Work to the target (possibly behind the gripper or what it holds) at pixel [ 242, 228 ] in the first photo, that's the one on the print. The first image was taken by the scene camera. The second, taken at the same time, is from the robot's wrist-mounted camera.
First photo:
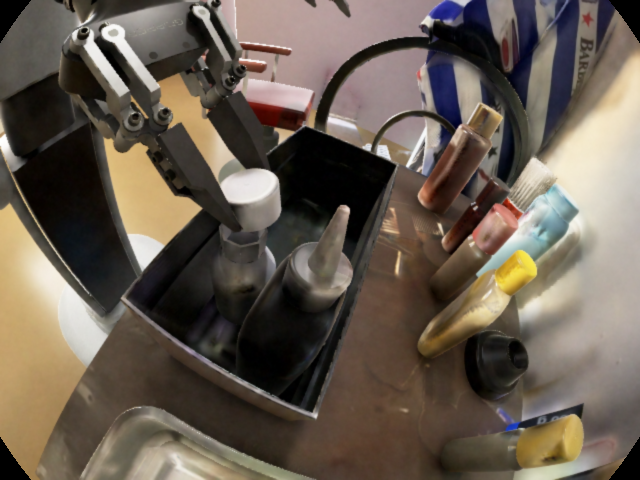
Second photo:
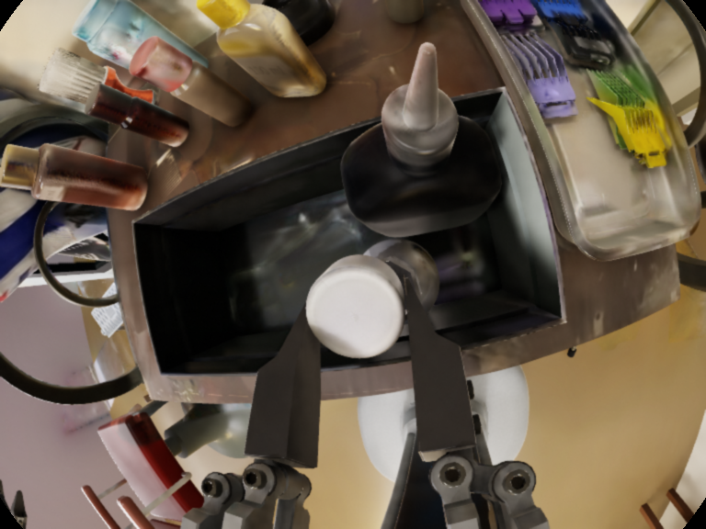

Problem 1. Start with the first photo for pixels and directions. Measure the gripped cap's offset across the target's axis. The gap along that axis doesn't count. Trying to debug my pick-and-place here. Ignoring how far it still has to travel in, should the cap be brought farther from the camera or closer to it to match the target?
Closer
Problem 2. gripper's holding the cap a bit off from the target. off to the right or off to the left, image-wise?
to the right
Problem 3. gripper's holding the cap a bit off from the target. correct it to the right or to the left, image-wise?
to the left
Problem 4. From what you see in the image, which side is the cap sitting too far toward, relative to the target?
The right
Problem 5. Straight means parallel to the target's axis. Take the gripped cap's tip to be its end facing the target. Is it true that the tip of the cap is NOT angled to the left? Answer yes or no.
yes
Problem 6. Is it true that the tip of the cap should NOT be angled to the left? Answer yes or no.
no
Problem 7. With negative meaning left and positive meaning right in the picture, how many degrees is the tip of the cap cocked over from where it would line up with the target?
13°
